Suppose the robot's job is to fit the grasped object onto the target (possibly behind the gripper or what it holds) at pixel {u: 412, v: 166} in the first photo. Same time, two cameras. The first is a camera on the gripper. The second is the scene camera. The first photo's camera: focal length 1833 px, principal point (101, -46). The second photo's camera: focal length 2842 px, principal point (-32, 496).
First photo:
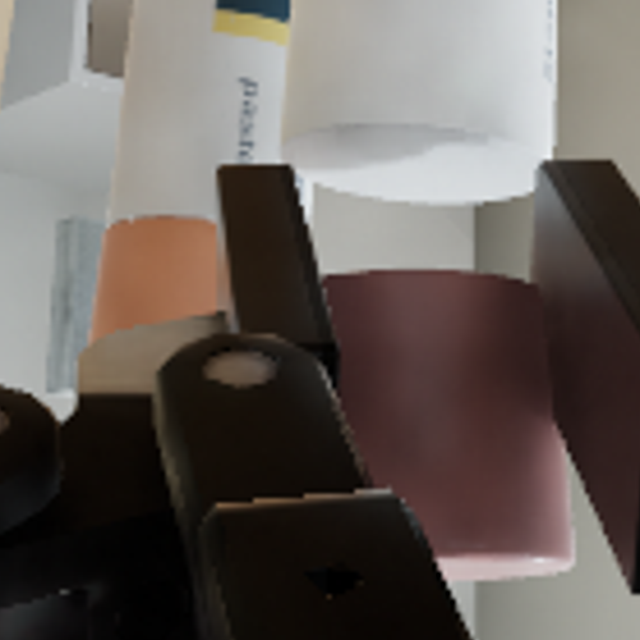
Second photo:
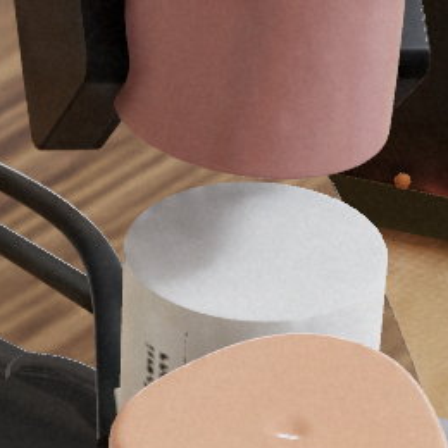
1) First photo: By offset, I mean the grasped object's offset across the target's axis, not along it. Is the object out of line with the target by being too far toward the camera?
Yes

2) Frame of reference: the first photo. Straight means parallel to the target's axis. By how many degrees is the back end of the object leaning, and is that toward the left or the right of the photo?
6°, toward the right.

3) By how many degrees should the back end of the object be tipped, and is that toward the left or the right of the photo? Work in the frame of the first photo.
6°, toward the left.

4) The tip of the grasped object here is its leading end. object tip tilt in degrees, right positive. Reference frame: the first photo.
-6
